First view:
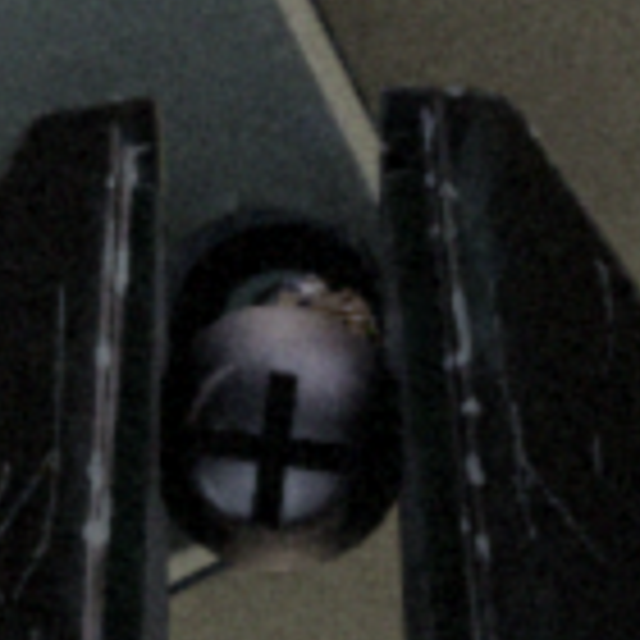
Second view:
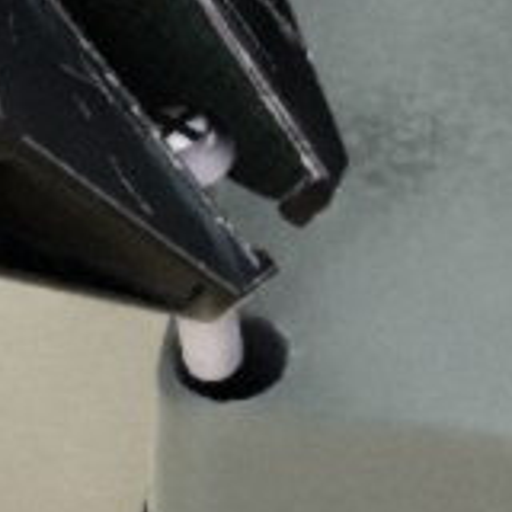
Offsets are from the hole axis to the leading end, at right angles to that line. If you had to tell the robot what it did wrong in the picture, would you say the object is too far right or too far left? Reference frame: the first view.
I'd say it's too far right.
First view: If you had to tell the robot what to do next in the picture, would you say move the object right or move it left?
I'd say move it left.
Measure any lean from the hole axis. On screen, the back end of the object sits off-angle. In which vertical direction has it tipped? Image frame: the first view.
Down
